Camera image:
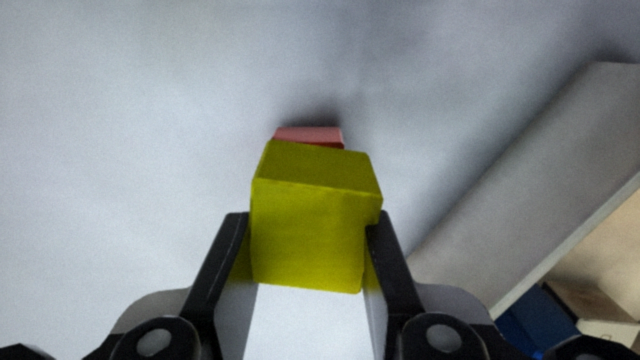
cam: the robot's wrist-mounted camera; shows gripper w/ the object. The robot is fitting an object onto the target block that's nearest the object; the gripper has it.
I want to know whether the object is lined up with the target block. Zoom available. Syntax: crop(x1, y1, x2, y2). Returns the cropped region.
crop(200, 30, 420, 250)
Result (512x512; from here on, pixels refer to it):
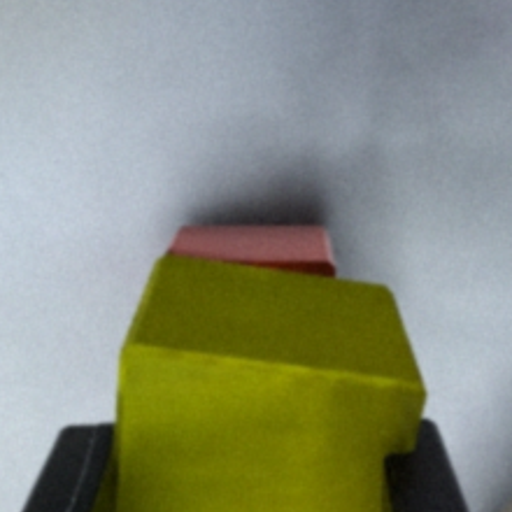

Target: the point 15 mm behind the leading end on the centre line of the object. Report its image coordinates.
[258, 431]

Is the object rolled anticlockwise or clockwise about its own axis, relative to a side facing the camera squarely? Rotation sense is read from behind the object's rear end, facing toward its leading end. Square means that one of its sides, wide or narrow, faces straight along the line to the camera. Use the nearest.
clockwise

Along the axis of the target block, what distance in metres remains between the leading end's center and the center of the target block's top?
0.0291 m

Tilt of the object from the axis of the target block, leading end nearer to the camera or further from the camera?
nearer

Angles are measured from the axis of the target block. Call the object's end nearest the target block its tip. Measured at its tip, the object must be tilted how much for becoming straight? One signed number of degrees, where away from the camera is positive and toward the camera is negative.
+5°

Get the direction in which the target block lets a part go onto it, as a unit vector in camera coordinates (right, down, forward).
[0.01, -0.35, 0.94]

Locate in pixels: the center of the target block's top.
[246, 346]

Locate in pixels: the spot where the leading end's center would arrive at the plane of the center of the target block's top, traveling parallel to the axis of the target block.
[265, 305]

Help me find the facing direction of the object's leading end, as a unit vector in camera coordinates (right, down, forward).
[0.00, -0.43, 0.90]

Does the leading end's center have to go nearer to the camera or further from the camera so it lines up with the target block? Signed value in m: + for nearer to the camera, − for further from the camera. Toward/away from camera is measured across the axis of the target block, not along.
-0.0075

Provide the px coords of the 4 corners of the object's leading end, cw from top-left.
[157, 250], [396, 284], [352, 479], [138, 452]

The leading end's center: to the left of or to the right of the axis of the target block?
right

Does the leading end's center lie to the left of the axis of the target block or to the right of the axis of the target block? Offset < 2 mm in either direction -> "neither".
right

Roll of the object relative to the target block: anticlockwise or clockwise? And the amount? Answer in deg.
clockwise, 9 degrees

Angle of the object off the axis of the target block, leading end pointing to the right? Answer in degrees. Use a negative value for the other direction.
-1
